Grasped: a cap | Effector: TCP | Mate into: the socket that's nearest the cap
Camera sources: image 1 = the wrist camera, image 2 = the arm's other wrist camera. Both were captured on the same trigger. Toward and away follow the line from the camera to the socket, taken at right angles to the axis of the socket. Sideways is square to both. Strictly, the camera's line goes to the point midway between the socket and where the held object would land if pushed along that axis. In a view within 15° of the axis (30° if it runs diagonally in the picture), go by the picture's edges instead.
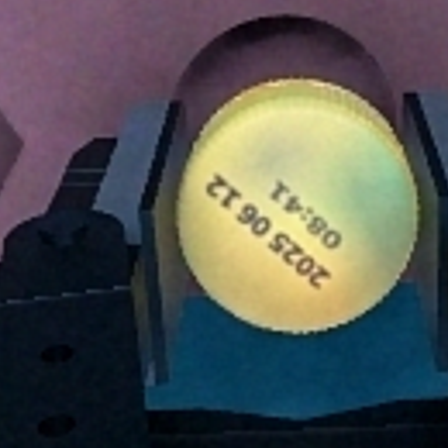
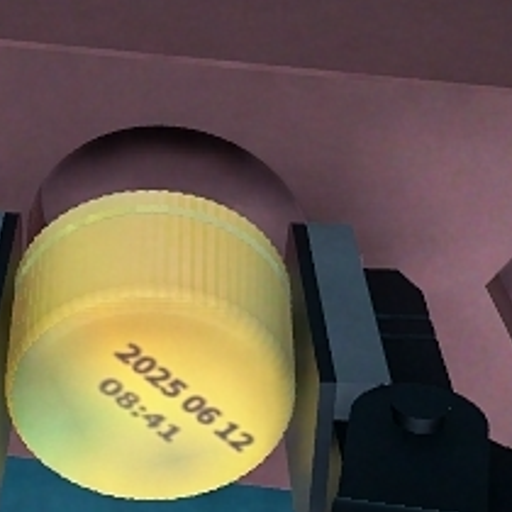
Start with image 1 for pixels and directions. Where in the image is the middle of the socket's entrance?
(283, 129)
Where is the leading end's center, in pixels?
(297, 189)
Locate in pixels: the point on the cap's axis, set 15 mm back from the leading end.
(297, 215)
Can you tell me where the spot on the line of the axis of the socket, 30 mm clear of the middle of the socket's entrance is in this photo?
(310, 190)
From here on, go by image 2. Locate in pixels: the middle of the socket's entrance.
(167, 251)
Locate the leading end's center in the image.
(152, 299)
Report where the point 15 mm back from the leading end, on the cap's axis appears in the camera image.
(149, 394)
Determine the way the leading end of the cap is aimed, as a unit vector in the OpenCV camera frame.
[0.03, -0.59, 0.80]
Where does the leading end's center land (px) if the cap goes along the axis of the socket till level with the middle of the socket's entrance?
(169, 221)
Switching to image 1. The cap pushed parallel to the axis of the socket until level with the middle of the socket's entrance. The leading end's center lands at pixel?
(284, 157)
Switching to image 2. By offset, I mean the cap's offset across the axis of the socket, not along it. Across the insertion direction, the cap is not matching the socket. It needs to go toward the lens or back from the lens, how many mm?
Back from the lens, 4.2 mm.
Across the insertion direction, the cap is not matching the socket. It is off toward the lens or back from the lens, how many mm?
Toward the lens, 4.2 mm.
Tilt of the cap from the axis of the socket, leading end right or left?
left
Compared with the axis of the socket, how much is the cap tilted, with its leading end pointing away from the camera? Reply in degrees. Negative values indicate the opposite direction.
-5
